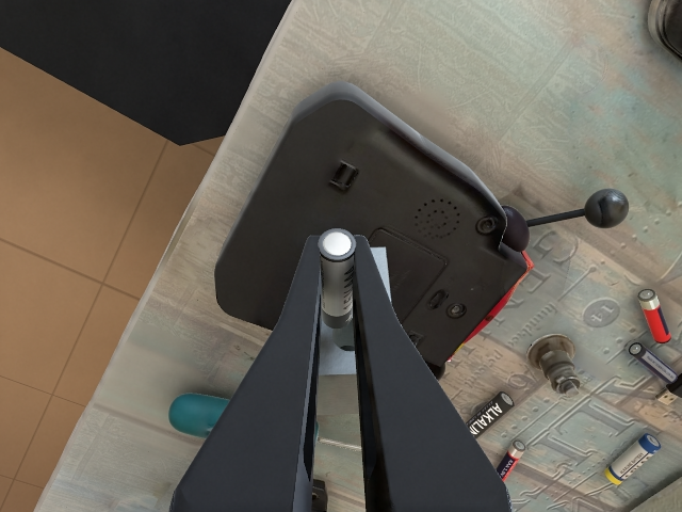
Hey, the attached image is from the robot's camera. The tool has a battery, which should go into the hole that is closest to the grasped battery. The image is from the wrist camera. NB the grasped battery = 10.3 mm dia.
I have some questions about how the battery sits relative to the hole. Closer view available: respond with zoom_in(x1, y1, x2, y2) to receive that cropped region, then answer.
zoom_in(270, 250, 410, 390)
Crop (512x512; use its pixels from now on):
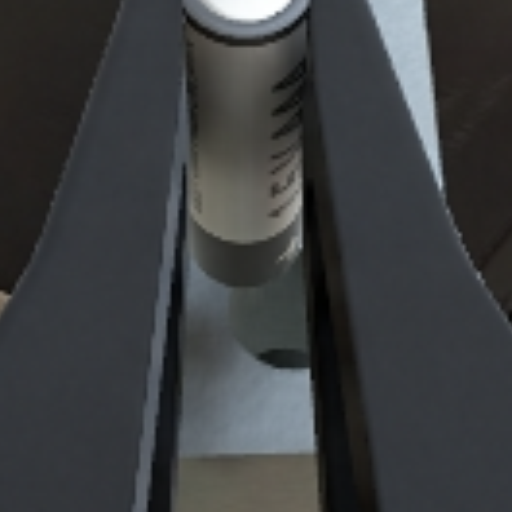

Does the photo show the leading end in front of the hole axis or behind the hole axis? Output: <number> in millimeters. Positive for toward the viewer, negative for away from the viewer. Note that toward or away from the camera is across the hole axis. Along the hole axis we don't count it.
-1.6

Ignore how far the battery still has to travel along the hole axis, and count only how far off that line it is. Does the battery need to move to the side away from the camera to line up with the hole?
No

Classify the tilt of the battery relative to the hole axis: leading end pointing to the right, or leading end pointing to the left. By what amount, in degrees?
right, 0.6°

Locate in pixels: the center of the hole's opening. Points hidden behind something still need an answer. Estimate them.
(292, 308)

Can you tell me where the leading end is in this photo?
(244, 245)

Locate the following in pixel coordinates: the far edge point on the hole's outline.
(295, 248)

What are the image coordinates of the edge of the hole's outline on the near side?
(289, 370)

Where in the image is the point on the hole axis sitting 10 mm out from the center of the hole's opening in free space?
(296, 264)

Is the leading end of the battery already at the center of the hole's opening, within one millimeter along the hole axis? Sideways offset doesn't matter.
no

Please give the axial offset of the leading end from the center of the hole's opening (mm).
10.0 mm

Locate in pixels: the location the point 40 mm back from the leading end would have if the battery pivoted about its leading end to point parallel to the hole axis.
(250, 14)

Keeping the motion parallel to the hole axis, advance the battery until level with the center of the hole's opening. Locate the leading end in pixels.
(242, 289)
